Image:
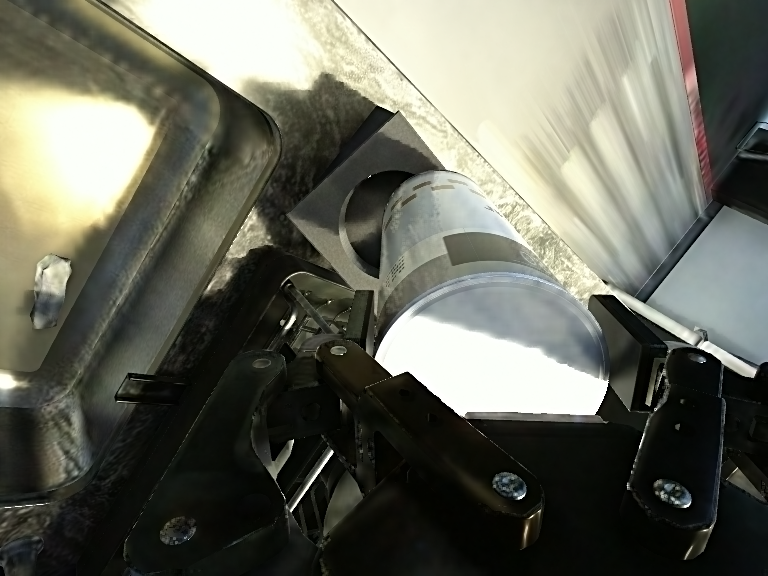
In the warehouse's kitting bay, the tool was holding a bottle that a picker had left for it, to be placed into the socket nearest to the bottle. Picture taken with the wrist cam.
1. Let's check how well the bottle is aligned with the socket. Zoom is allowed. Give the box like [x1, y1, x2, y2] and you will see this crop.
[340, 100, 670, 430]
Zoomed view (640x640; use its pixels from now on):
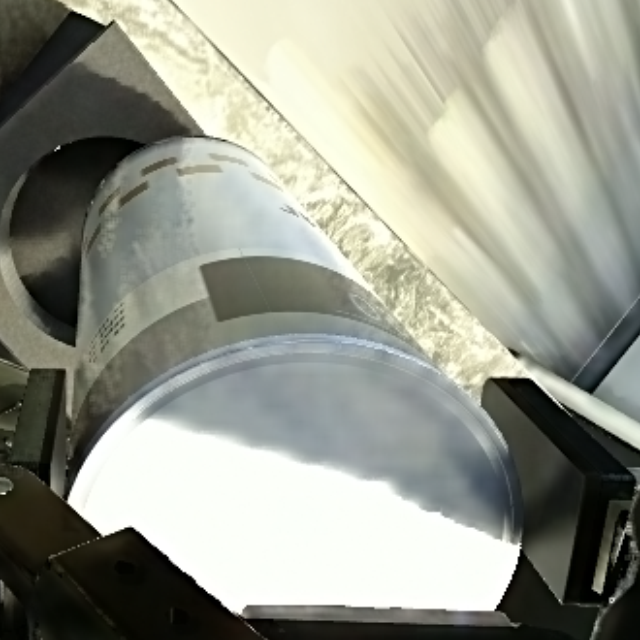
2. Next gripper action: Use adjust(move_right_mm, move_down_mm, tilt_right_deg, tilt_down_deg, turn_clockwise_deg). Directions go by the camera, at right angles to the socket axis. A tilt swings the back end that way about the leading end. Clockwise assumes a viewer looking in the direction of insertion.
adjust(-30.3, 4.2, -3, -8, 0)
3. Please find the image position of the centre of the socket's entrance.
[104, 247]
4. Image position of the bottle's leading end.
[188, 243]
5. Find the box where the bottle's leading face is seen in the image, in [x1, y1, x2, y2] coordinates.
[81, 135, 296, 342]
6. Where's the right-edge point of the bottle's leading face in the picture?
[295, 243]
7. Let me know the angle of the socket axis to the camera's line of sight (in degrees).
8.9 degrees
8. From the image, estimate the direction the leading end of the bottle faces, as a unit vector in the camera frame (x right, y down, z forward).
[0.01, -0.41, 0.91]
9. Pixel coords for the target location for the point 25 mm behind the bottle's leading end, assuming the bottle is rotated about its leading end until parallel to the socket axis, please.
[191, 254]
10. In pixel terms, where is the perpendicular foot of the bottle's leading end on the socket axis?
[101, 254]
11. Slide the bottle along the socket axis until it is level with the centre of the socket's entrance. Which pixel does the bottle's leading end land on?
[186, 237]
